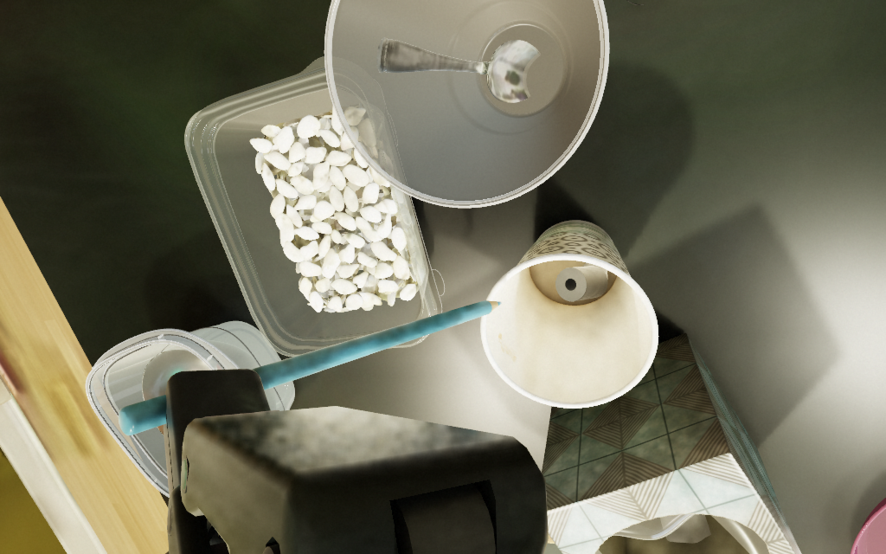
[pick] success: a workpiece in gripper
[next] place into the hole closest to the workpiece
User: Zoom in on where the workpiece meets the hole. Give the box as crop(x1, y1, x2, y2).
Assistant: crop(430, 220, 620, 410)
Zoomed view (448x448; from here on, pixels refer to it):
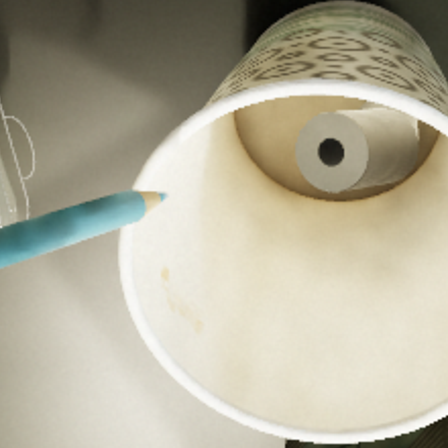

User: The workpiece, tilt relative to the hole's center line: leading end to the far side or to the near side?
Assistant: far side

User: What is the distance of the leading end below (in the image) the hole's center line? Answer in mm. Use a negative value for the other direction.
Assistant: 4.9

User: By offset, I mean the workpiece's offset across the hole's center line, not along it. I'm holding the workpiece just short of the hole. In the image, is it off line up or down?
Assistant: down
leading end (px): (166, 195)
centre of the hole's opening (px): (331, 152)
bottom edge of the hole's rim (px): (333, 166)
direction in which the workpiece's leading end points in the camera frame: [0.59, -0.12, 0.80]
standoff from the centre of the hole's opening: 78.4 mm
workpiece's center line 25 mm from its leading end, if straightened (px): (95, 205)
